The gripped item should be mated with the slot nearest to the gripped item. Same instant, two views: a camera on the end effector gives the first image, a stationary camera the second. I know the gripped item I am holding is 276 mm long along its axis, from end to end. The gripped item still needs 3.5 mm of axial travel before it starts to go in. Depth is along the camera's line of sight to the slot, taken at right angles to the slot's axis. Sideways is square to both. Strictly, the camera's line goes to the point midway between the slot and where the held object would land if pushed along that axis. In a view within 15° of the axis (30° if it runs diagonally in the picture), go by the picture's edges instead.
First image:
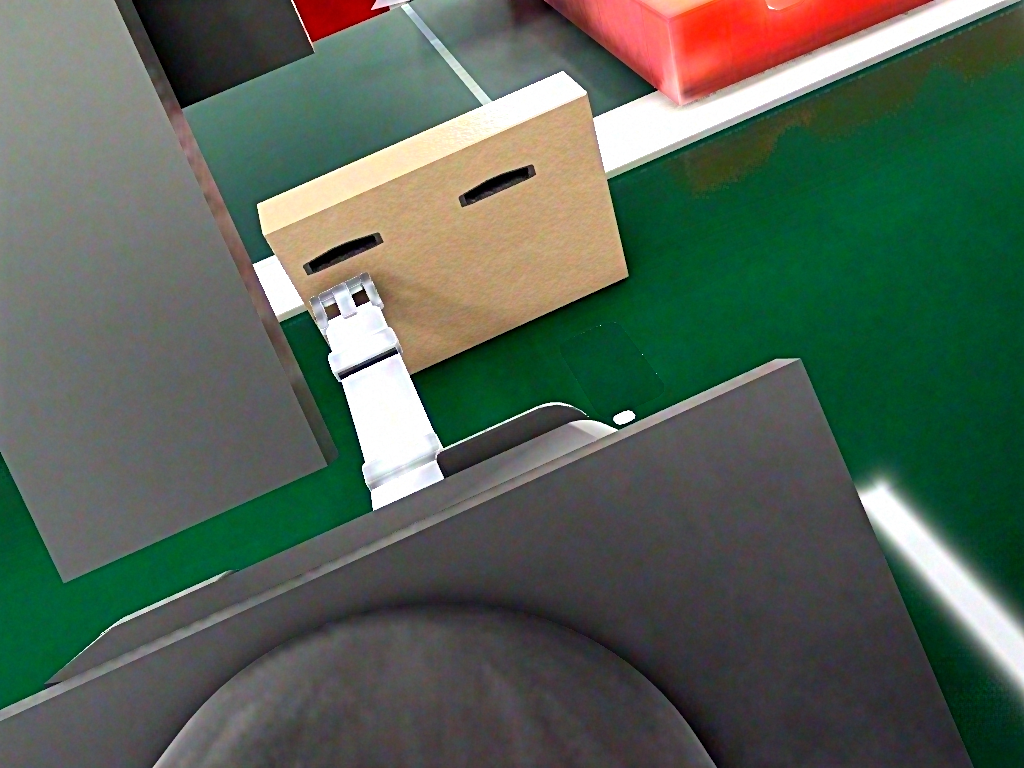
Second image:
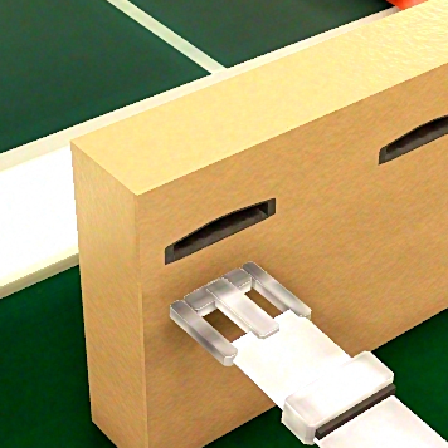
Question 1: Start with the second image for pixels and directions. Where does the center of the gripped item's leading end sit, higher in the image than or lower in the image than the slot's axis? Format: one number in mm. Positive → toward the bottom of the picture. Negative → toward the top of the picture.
9.4

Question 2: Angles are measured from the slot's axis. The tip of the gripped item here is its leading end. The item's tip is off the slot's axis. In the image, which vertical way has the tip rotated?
Up

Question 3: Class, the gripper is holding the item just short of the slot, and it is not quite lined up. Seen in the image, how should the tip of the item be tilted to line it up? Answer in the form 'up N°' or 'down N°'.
down 2°

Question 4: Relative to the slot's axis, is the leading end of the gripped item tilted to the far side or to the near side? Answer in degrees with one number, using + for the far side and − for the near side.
-3

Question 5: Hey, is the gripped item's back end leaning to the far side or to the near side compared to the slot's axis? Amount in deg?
far side, 3°
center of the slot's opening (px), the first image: x=342, y=252
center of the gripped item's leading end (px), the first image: x=339, y=285
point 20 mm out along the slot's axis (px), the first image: x=353, y=284
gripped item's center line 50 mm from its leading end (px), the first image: x=373, y=387
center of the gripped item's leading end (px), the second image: x=209, y=283
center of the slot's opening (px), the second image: x=221, y=228
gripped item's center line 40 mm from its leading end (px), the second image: x=349, y=413
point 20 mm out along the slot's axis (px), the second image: x=289, y=282
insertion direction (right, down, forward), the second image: [-0.66, -0.49, 0.58]
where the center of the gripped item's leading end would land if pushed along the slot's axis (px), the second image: x=198, y=273
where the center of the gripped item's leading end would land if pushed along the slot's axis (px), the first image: x=337, y=280

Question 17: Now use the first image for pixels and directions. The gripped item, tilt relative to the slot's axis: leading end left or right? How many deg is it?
left, 1°

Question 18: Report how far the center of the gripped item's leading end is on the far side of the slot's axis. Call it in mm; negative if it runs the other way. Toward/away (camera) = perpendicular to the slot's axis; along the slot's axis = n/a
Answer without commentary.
9.1

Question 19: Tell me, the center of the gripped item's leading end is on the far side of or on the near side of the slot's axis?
far side

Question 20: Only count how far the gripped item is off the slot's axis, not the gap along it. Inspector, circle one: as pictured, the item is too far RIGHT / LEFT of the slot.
Left
